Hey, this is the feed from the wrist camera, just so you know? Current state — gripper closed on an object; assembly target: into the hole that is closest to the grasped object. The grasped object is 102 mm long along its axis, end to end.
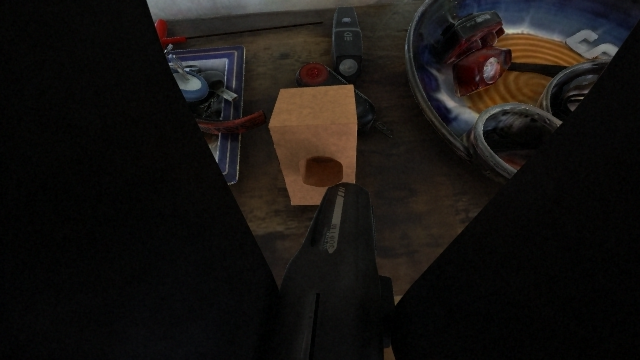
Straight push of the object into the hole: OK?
No. Tilt the object's back end 6.4 degrees right and 20.8 degrees away from the camera, pivoting on its leading end. Move the object 17.2 mm left and 1.4 mm away from the camera. Then slide it straight in.
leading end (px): (346, 200)
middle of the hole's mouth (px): (320, 172)
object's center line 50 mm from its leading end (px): (339, 265)
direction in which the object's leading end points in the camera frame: [0.16, -0.46, 0.87]
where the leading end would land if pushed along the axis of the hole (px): (345, 171)
